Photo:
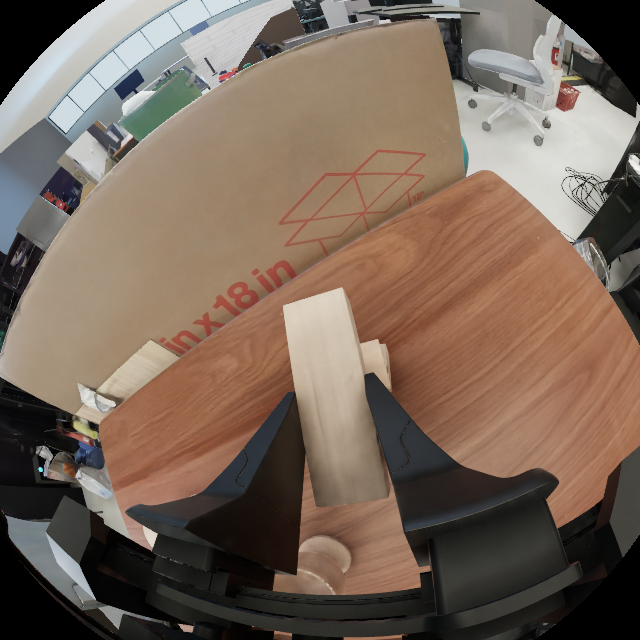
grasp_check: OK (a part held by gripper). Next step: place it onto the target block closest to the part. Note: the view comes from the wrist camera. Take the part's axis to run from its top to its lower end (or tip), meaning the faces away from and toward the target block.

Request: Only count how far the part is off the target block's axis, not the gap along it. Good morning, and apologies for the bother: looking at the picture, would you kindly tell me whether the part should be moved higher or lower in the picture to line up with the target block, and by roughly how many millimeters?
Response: Higher, by 17.6 mm
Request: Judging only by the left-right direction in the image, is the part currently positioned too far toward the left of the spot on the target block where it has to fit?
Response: Yes
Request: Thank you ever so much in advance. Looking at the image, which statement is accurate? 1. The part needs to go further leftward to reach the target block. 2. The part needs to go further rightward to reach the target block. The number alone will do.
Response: 2
